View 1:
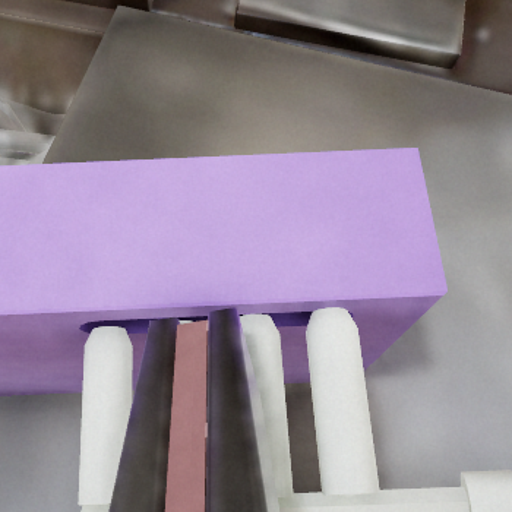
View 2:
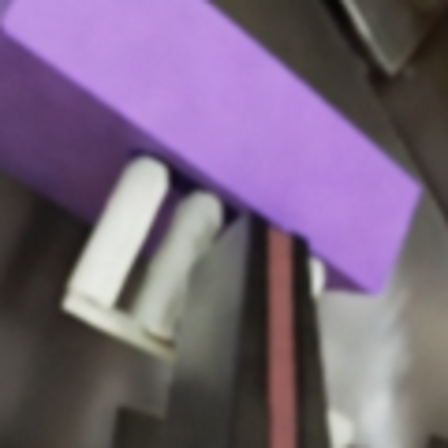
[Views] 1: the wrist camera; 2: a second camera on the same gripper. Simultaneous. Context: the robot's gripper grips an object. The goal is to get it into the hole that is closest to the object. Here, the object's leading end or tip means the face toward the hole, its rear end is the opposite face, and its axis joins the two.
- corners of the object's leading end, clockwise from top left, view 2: (129, 158), (143, 152), (331, 268), (311, 269)
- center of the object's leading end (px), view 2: (233, 214)
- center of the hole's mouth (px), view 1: (216, 322)
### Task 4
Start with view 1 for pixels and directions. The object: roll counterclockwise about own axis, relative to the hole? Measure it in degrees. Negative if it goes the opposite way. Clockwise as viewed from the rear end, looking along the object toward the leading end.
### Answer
11
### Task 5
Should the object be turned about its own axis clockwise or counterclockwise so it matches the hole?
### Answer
clockwise
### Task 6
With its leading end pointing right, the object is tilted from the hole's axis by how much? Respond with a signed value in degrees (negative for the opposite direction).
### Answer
1
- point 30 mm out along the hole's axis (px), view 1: (226, 509)
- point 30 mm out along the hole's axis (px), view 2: (163, 348)
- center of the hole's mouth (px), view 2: (223, 212)
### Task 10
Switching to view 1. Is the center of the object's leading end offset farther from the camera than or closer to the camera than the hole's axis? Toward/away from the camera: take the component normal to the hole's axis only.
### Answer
closer
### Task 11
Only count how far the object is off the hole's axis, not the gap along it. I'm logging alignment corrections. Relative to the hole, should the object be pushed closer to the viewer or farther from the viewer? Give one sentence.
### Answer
It should be pushed farther from the viewer.
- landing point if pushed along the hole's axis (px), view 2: (234, 211)
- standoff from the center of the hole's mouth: 0.7 mm
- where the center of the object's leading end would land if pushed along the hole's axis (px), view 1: (216, 317)
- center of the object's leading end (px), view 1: (216, 321)
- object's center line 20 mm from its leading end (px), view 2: (192, 306)
